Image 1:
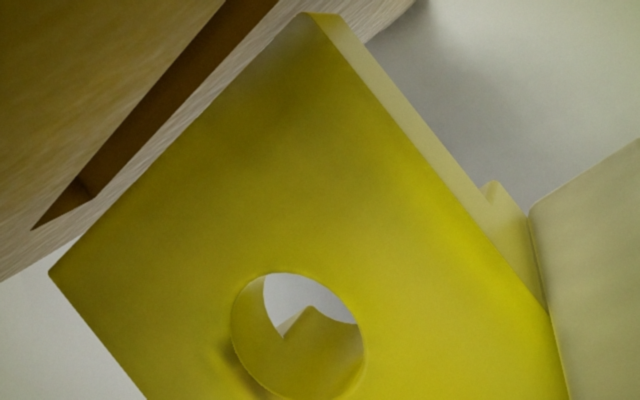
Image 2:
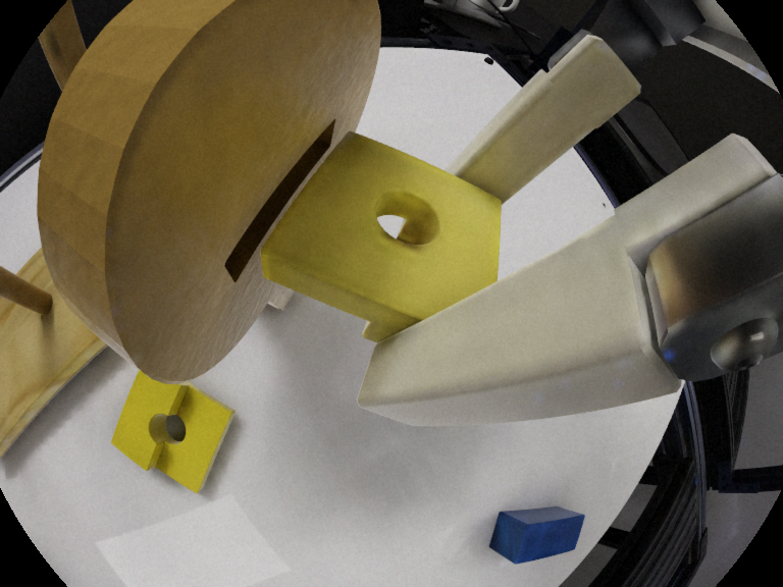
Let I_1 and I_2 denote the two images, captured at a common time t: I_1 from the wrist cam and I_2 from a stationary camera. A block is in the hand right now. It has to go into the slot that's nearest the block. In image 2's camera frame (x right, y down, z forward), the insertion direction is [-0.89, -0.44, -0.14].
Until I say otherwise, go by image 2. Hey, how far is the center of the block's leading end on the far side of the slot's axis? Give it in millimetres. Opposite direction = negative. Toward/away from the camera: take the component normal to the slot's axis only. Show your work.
Image 2: leading end at [309, 190], slot at [286, 190]
Image 1: leading end at [176, 155], slot at [146, 121]
Let g be the gap along the axis, d the offset away from image 2's camera, and s the offset downward in image 2
s ≈ -2.6 mm
In image 2 it looks 5.4 mm out along the axis: 0.95 g + 0.32 d + 0.01 s = 5.4
In image 1 it looks 0.3 mm across the axis (right is positive): 0.97 d - 0.22 s = 0.3
Solving: g = 5.8 mm, d = -0.3 mm
So: -0.3
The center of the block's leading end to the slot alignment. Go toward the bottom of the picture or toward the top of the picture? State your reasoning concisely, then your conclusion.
Leading end at [309, 190], slot at [286, 190]
Gap along the axis ≈ 5.8 mm
Pushed straight in, it lands at [290, 181]
Its miss has a component of 10.2 px toward the top of the picture
Scale that way ≈ 3.9 px/mm
Offset = 10.2 / 3.9 = 2.6 mm
So: Down
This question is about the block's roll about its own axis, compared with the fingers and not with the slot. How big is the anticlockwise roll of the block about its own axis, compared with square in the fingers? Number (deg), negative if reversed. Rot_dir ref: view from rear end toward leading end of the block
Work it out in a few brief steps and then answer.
Across its leading end, its midline runs from [260, 265] to [346, 142]
Square in the fingers, that would run from [260, 265] to [345, 143]
So it's rolled about 0°
So: 0
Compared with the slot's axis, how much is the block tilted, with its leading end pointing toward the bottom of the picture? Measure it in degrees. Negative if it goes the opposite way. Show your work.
Leading end at [309, 190]
50 mm back along its center line: [486, 267]
If it were straight, that would be at [481, 277]
The difference has a component of 11.8 px toward the top of the picture
At about 3.73 px/mm, that's 11.8 / 3.73 = 3.2 mm
Its rear end leans asin(3.2 / 50) = 4° that way, so its leading end points toward the bottom of the picture
So: 4
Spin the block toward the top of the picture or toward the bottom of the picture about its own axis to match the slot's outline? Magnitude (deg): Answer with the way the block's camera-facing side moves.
9 degrees down
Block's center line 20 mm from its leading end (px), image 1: [280, 285]
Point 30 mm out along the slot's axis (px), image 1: [293, 311]
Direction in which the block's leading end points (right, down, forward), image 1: [-0.62, -0.78, 0.00]
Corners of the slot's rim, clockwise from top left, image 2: [336, 117], [330, 146], [235, 283], [223, 264]
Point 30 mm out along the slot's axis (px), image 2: [390, 240]
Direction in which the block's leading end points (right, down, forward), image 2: [-0.92, -0.38, -0.13]
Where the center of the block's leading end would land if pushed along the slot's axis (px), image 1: [145, 115]
